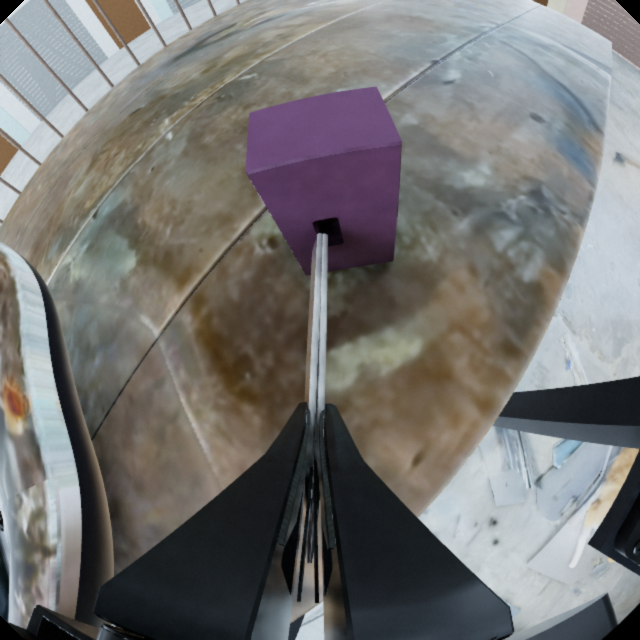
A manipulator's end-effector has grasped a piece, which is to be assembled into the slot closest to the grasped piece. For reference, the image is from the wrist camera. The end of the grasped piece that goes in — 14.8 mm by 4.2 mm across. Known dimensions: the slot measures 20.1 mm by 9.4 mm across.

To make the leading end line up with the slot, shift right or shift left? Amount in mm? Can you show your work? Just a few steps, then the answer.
Leading end at (319, 242), slot at (329, 233)
Gap along the axis ≈ 3.7 mm
Pushed straight in, it lands at (318, 234)
Its miss has a component of 10.4 px left
Scale that way ≈ 2.61 px/mm
Offset = 10.4 / 2.61 = 4.0 mm
=> Right, 4.0 mm
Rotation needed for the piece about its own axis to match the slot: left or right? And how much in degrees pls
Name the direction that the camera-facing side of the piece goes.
Left, 19°
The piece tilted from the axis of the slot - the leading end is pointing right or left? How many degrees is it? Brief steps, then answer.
Leading end at (319, 242)
50 mm back along its center line: (314, 377)
If it were straight, that would be at (336, 376)
The difference has a component of 21.1 px left
At about 3.04 px/mm, that's 21.1 / 3.04 = 6.9 mm
Its rear end leans asin(6.9 / 50) = 8° that way, so its leading end points right
=> Right, 8°
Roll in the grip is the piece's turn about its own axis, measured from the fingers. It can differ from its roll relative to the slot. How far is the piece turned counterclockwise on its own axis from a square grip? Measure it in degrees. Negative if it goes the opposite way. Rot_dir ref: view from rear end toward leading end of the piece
-8
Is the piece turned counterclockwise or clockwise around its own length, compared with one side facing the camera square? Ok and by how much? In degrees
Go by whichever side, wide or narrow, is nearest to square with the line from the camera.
Clockwise, 8°
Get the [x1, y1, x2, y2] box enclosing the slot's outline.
[311, 216, 344, 247]
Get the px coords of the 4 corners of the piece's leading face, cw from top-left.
(317, 231), (328, 233), (321, 252), (311, 251)
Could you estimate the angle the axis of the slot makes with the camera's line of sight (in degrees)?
58°
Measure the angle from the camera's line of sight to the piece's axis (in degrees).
60°
